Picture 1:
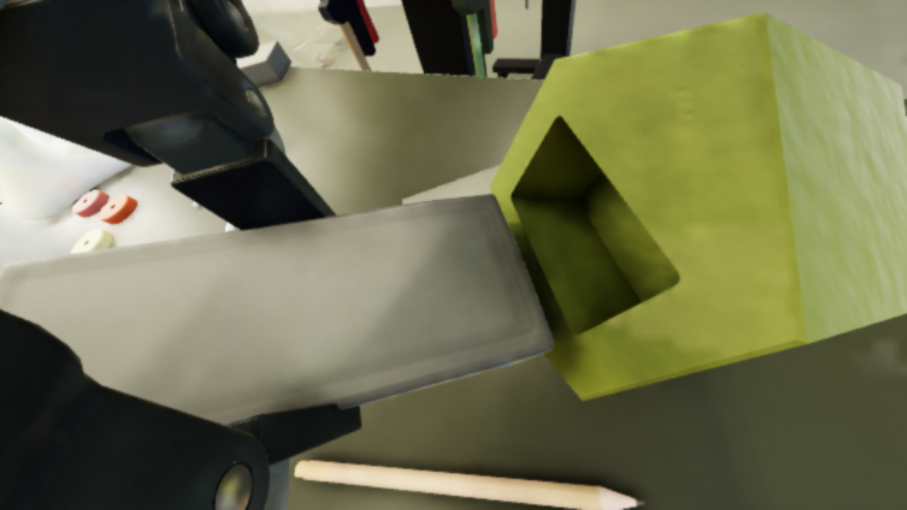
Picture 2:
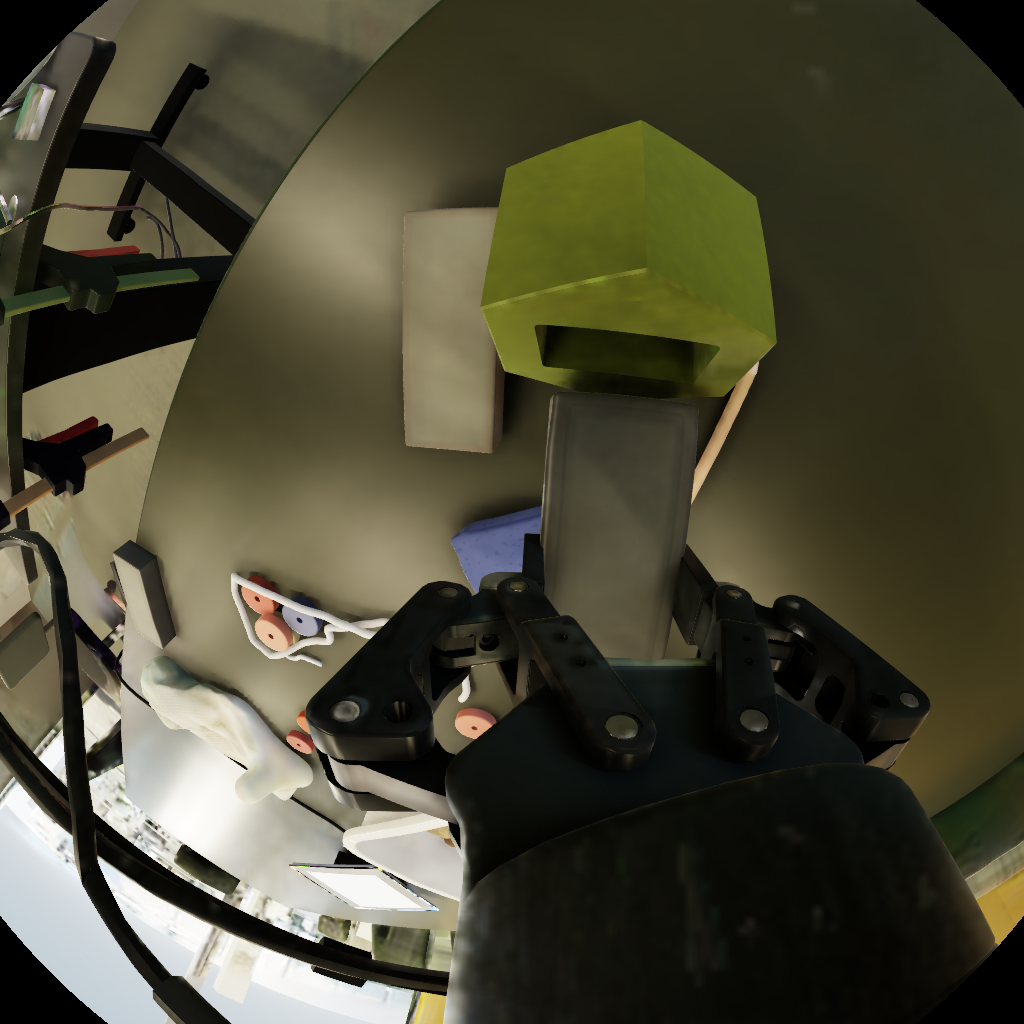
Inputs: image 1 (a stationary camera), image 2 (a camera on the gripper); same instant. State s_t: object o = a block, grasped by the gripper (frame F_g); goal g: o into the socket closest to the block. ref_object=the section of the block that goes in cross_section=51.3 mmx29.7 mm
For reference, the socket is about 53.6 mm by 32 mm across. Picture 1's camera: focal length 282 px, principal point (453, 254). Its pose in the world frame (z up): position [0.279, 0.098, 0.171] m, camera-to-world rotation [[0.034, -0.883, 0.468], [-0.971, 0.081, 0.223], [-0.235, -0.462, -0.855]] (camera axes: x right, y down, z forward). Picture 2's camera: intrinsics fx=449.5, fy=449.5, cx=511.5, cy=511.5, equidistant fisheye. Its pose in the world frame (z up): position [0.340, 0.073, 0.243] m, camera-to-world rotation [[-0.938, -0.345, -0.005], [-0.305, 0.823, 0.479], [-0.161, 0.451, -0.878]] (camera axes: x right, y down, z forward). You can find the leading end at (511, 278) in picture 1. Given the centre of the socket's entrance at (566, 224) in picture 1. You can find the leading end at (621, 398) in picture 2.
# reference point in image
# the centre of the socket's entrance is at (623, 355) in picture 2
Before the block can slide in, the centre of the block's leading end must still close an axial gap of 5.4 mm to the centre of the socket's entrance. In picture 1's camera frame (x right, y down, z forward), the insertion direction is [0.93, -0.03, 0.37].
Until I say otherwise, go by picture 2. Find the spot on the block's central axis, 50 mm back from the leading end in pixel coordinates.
(608, 534)
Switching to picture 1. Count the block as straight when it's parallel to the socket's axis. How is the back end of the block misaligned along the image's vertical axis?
Tilted down
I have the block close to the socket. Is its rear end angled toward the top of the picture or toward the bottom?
Bottom
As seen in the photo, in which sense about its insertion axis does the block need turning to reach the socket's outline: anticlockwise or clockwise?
anticlockwise
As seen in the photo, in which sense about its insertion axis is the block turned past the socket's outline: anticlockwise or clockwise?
clockwise
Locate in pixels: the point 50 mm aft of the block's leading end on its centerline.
(355, 310)
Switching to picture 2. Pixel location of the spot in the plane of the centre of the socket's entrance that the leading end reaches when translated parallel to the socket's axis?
(622, 384)
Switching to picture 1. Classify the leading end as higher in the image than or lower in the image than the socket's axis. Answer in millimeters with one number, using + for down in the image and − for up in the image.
+15.6
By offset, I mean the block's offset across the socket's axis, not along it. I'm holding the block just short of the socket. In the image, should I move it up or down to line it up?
up
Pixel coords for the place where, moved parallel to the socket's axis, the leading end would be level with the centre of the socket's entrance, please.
(525, 277)
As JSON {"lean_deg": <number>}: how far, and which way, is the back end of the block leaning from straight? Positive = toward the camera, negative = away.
{"lean_deg": -11}
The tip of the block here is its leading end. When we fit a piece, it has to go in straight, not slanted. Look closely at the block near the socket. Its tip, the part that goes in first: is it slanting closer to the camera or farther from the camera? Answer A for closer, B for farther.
A
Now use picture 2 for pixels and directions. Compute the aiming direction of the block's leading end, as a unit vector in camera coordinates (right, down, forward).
[0.07, -0.98, -0.17]
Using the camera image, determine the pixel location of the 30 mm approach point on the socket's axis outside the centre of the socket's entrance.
(617, 448)
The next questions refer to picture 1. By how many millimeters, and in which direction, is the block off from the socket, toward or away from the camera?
19.7 mm away from the camera
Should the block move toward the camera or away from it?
toward
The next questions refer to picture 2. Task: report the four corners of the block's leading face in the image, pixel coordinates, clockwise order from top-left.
(554, 387), (700, 403), (674, 408), (550, 395)
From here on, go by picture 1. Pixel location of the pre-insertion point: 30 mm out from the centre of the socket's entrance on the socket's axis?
(466, 222)
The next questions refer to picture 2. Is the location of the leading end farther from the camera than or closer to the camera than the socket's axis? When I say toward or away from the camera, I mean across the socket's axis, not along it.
Farther
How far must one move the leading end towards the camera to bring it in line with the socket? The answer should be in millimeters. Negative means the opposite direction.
+25.1
